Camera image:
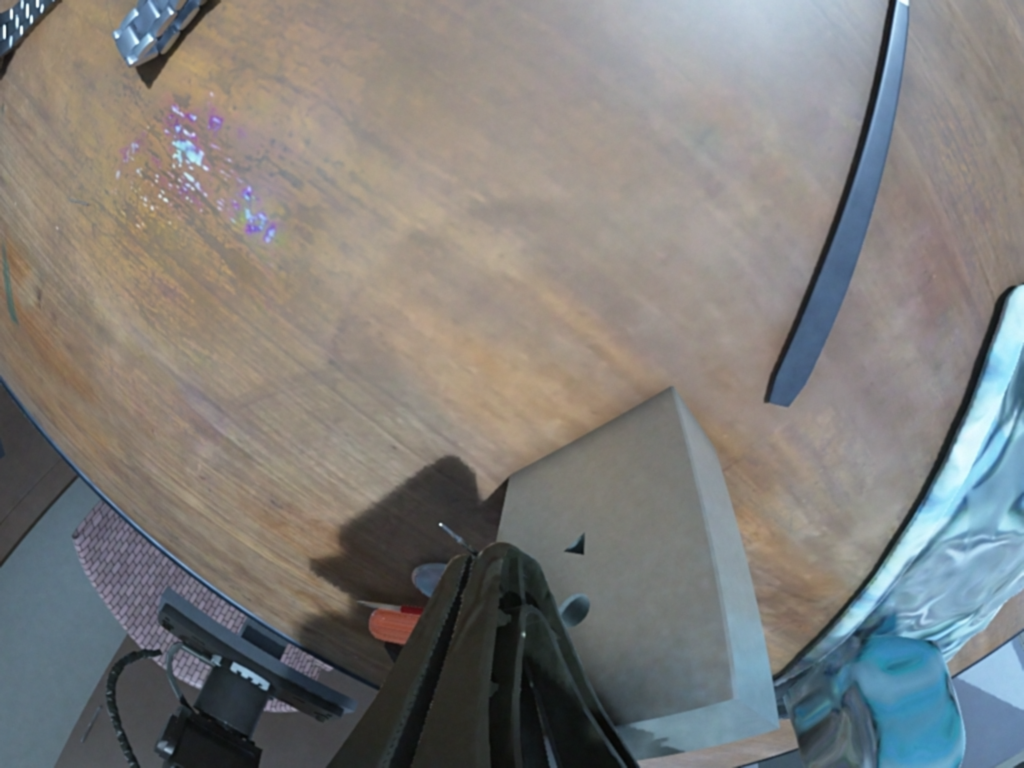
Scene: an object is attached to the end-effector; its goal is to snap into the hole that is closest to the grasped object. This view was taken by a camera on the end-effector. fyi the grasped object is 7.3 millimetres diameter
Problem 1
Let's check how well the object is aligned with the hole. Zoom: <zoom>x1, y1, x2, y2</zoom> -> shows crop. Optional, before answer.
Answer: <zoom>370, 450, 640, 720</zoom>
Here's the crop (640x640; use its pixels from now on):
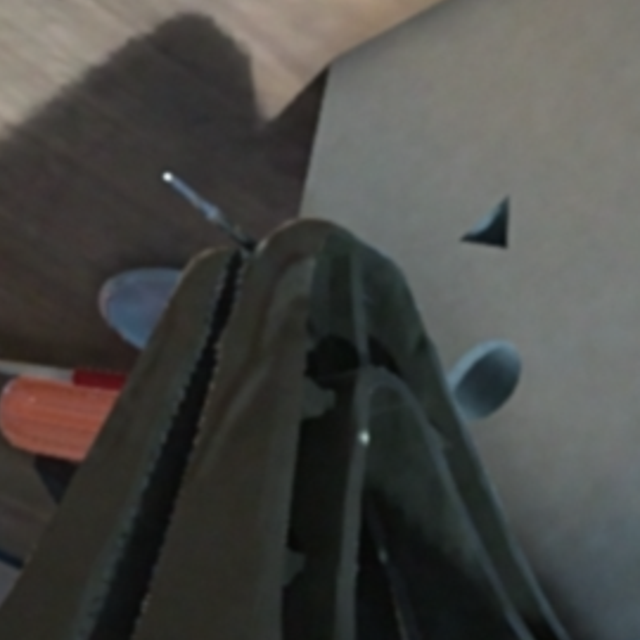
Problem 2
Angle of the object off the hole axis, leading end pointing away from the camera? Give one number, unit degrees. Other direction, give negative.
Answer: +6
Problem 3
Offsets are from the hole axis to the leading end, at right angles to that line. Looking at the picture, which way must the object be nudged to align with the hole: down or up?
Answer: Up
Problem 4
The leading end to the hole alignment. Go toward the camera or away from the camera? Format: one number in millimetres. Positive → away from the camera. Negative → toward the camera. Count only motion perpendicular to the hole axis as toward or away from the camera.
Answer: +4
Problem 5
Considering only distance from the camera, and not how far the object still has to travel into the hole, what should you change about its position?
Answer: Move it farther from the camera
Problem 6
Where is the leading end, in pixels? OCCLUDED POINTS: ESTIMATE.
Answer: (346, 320)
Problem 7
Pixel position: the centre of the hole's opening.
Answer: (482, 380)
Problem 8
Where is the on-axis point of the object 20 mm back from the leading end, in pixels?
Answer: (195, 199)
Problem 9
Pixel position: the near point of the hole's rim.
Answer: (509, 398)
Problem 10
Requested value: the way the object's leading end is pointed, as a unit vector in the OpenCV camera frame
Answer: [0.58, 0.70, 0.41]
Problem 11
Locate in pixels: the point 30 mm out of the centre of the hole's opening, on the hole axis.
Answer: (285, 227)
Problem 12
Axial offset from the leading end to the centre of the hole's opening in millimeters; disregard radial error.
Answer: 22 mm
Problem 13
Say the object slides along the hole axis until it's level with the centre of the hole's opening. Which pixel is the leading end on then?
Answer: (488, 422)
